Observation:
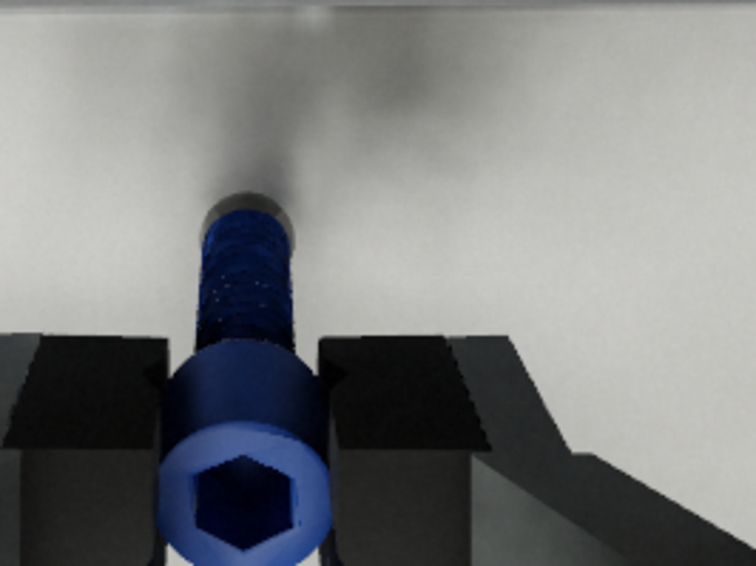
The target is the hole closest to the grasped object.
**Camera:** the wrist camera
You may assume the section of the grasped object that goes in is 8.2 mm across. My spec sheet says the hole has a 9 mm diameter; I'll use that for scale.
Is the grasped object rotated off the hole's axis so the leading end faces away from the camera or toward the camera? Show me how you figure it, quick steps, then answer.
If it were straight, the grasped object would be seen about 23° from end-on
It's seen about 34° from end-on
Its back end leans 34 - 23 = 11° away from the camera, so its leading end points toward the camera
Final answer: Toward

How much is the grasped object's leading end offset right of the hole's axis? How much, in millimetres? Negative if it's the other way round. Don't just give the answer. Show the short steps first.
Leading end at (245, 244), hole at (247, 240)
Gap along the axis ≈ 2.1 mm
Pushed straight in, it lands at (245, 235)
Its miss has a component of 1.5 px left
Scale that way ≈ 10.36 px/mm
Offset = 1.5 / 10.36 = 0.1 mm
Final answer: -0.1

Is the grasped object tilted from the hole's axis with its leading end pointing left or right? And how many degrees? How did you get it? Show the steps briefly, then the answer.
Leading end at (245, 244)
20 mm back along its center line: (244, 408)
If it were straight, that would be at (244, 358)
The difference has a component of 0.1 px right
At about 13.24 px/mm, that's 0.1 / 13.24 = 0.0 mm
Its back end leans asin(0.0 / 20) = 0° that way
Final answer: 0°
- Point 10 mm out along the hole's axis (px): (247, 288)
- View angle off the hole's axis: 23°
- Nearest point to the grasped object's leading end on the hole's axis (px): (247, 249)
